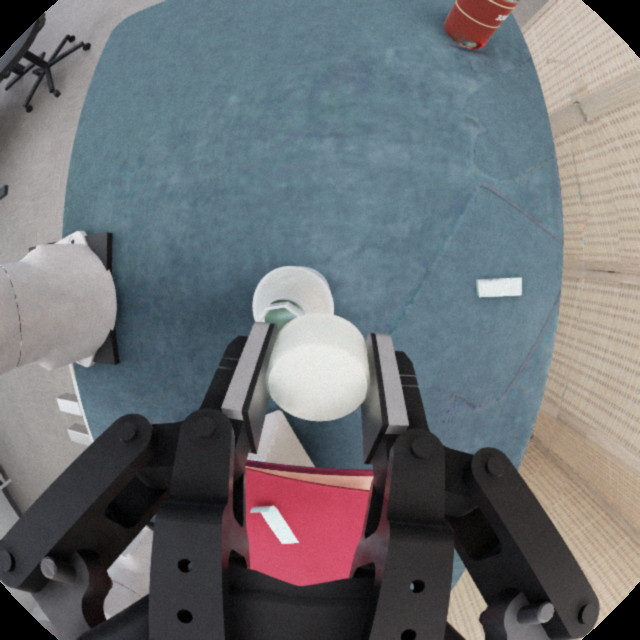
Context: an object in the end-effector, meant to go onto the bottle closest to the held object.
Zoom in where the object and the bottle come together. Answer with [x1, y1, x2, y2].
[200, 230, 420, 450]
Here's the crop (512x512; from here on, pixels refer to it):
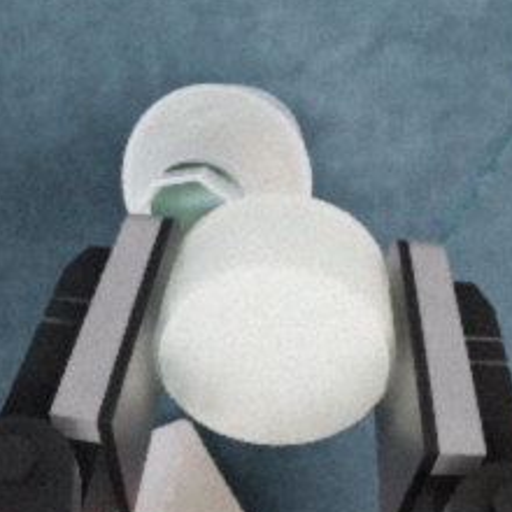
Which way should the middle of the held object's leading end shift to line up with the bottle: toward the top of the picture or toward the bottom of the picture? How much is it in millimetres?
2.5 mm down
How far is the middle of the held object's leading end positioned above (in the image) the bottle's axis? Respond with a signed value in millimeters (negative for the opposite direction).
2.5
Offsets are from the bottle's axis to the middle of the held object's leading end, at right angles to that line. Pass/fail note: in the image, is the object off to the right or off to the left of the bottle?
Off to the right
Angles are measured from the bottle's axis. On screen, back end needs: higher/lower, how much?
Higher, 18°
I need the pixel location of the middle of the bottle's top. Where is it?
(185,231)
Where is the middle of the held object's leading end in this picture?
(279,290)
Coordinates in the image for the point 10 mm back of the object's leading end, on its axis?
(275,333)
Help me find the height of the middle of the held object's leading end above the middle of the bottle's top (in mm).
49.7
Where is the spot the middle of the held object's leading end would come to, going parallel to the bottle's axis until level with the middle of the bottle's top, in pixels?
(282,220)
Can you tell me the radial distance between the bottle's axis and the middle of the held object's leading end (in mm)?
21.5
